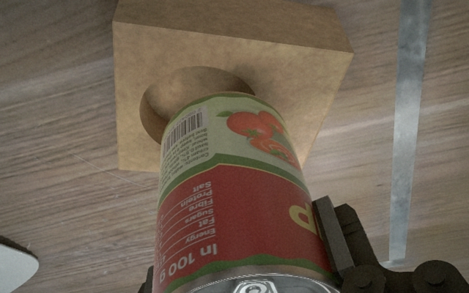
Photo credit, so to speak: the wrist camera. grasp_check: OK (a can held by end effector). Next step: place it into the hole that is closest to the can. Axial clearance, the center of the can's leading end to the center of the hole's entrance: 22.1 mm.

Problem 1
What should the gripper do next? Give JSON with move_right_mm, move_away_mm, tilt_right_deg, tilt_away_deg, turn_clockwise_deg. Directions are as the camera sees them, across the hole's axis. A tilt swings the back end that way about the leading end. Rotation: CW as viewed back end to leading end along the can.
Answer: {"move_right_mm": -13.3, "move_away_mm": 1.0, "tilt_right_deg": -3, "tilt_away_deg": 7, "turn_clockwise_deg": 0}
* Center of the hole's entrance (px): (200, 115)
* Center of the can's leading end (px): (225, 142)
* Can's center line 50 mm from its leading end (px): (235, 214)
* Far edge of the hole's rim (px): (202, 156)
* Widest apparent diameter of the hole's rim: 120 px
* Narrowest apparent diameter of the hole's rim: 90 px
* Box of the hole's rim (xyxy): [139, 66, 259, 156]
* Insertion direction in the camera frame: [-0.05, -0.72, 0.69]
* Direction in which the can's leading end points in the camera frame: [-0.10, -0.63, 0.77]
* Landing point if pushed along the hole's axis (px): (223, 114)
